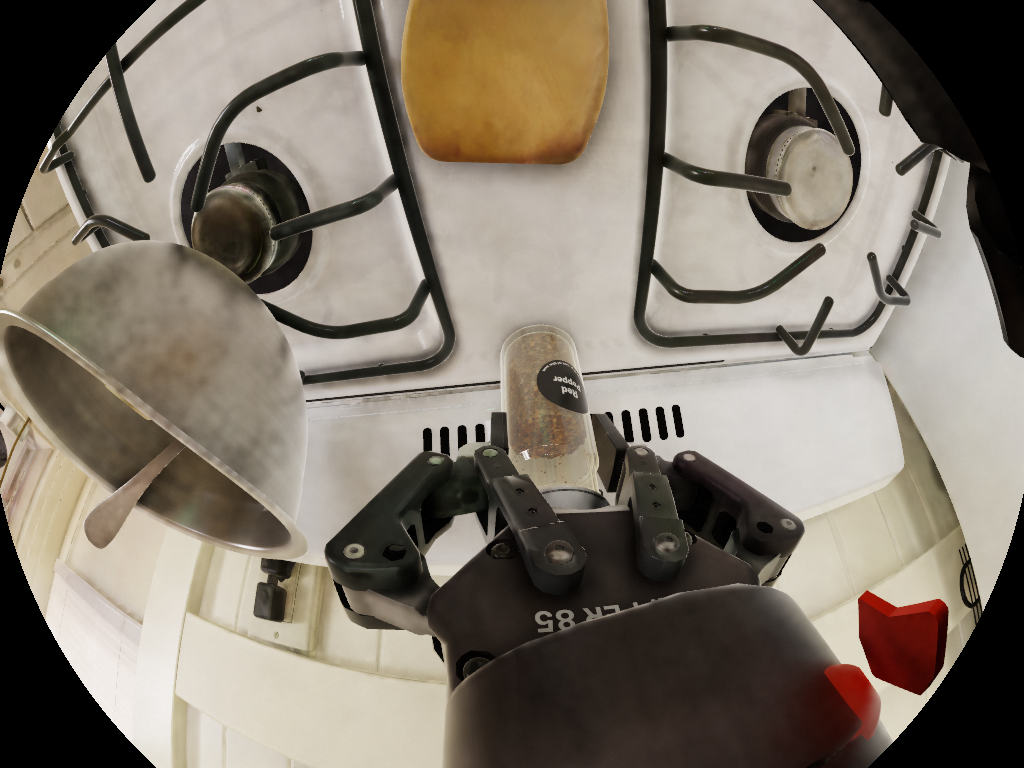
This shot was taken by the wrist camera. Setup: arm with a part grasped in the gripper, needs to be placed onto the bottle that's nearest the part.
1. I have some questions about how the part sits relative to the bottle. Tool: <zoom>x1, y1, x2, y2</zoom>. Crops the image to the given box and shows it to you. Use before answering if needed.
<zoom>470, 450, 630, 610</zoom>
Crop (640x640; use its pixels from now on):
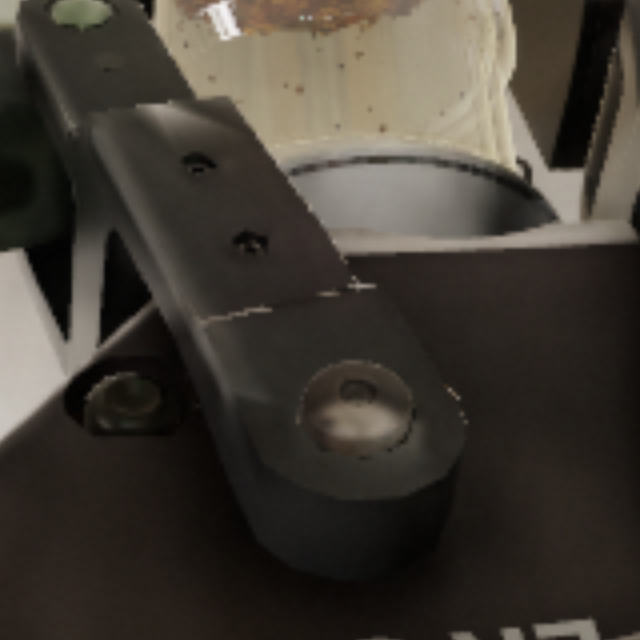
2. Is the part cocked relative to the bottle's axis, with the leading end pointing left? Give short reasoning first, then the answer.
Leading end at (348,295)
10 mm back along its center line: (361,372)
If it were straight, that would be at (356,386)
The difference has a component of 6.0 px right
At about 10.17 px/mm, that's 6.0 / 10.17 = 0.6 mm
Its tail end leans asin(0.6 / 10) = 3° that way, so its leading end points left
=> Yes
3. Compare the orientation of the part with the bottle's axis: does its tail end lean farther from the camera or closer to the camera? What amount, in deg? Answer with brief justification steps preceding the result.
If it were straight, the part would be seen about 71° from end-on
It's seen about 52° from end-on
Its tail end leans 71 - 52 = 19° closer to the camera, so its leading end points farther from the camera
=> 19 deg closer
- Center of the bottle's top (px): (335,211)
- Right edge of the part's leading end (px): (567,257)
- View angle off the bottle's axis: 67 deg
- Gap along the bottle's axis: 9.5 mm
